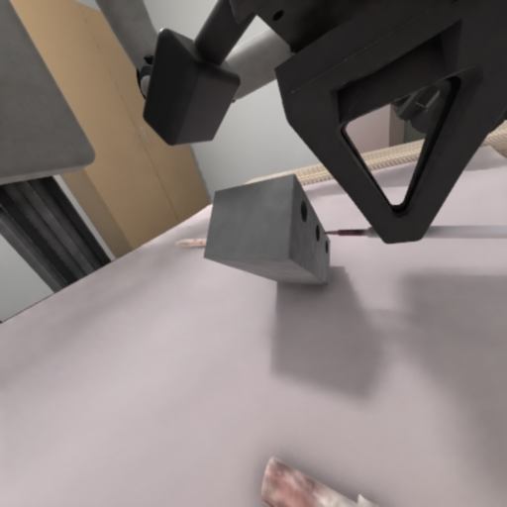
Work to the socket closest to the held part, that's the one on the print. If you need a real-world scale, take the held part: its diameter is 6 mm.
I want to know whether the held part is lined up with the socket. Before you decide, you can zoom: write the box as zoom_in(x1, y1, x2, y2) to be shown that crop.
zoom_in(290, 190, 390, 290)
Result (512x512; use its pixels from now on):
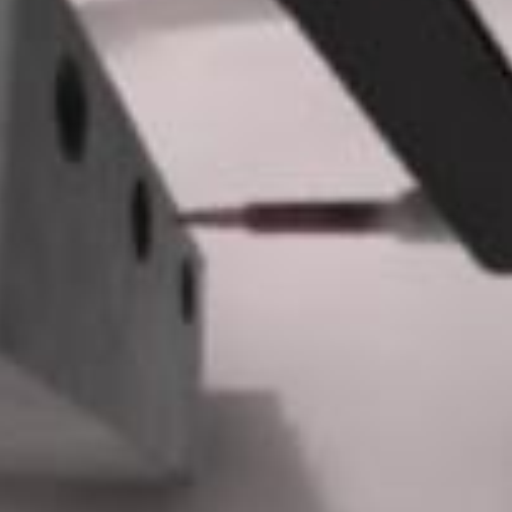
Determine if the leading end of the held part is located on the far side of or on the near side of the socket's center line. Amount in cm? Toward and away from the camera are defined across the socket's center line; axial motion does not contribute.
Can't tell exactly from this view: somewhere between 0.9 cm to the near side and 0.4 cm to the far side. I'd look again from closer, or from another side.
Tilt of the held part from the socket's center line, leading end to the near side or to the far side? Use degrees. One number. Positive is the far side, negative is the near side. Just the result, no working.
-1
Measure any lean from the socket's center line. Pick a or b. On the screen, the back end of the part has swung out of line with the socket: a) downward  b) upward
a
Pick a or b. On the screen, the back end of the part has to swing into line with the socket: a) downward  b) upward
b
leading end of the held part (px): x=171, y=218
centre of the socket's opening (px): x=142, y=220
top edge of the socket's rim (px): x=140, y=174
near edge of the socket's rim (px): x=132, y=220
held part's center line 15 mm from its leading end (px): x=317, y=217
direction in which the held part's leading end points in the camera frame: [-0.87, -0.05, 0.49]
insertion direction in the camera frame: [-0.86, 0.01, 0.50]
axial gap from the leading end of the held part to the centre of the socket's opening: 0.4 cm
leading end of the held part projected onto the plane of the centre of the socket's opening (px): x=137, y=220
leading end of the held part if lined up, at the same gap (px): x=175, y=217
